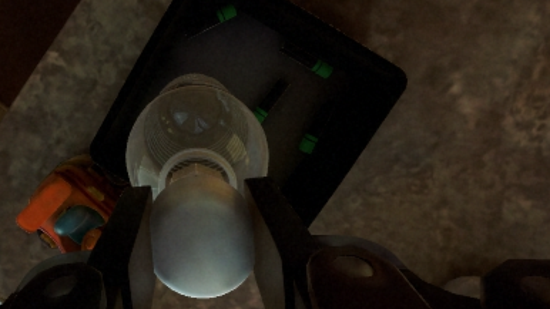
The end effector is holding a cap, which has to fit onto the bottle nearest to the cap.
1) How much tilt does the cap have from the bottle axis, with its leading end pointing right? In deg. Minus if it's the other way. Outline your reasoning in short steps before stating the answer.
Leading end at [199, 225]
10 mm back along its center line: [201, 246]
If it were straight, that would be at [200, 246]
The difference has a component of 0.8 px right
At about 4.38 px/mm, that's 0.8 / 4.38 = 0.2 mm
Its back end leans asin(0.2 / 10) = 1° that way, so its leading end points left
So: -1

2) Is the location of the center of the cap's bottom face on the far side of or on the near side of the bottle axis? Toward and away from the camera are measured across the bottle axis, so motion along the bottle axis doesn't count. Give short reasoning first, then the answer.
Leading end at [199, 225], bottle at [197, 203]
Gap along the axis ≈ 20.5 mm
Pushed straight on, it lands at [198, 194]
Its miss has a component of 9.1 px to the near side
Scale that way ≈ 3.04 px/mm
Offset = 9.1 / 3.04 = 3.0 mm
So: near side

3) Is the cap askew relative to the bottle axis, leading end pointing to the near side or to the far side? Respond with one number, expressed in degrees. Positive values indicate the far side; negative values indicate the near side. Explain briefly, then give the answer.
If it were straight, the cap would be seen about 27° from end-on
It's seen about 26° from end-on
Its back end leans 27 - 26 = 1° to the near side, so its leading end points to the far side
So: 1
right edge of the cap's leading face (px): [252, 224]
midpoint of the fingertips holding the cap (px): [199, 218]
